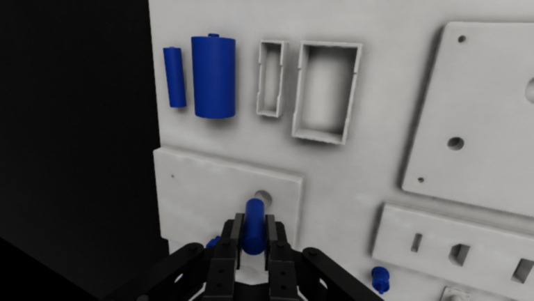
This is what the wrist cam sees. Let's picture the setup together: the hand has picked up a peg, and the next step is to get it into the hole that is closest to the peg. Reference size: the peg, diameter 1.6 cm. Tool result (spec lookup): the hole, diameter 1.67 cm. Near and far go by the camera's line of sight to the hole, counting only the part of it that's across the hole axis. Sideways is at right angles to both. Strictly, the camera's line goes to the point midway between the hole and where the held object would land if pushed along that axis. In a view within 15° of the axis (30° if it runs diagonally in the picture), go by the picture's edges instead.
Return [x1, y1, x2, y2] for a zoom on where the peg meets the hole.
[200, 160, 300, 260]
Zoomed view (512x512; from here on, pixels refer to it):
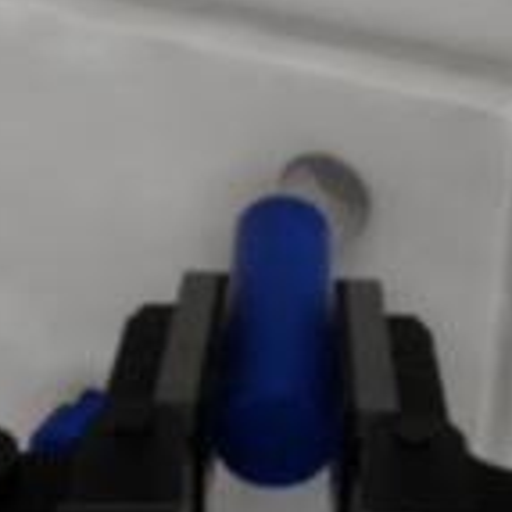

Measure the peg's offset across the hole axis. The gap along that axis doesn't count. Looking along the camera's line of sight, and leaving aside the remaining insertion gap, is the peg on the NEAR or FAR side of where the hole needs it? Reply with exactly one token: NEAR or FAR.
FAR

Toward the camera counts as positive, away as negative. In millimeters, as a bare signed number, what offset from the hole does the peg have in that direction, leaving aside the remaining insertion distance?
-5.2

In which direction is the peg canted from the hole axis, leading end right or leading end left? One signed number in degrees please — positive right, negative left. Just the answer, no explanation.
-19.7

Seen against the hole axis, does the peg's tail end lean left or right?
Right

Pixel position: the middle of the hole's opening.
(323,199)

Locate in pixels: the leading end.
(282,235)

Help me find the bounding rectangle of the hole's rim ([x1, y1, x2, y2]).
[277, 154, 370, 243]

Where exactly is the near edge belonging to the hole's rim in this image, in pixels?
(349,167)

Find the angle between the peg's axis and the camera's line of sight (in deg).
33.1°

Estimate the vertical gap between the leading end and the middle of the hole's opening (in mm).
8.0 mm

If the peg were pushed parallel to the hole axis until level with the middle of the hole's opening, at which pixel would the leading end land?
(300,212)

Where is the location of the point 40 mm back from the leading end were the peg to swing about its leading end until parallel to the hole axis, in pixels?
(168,375)
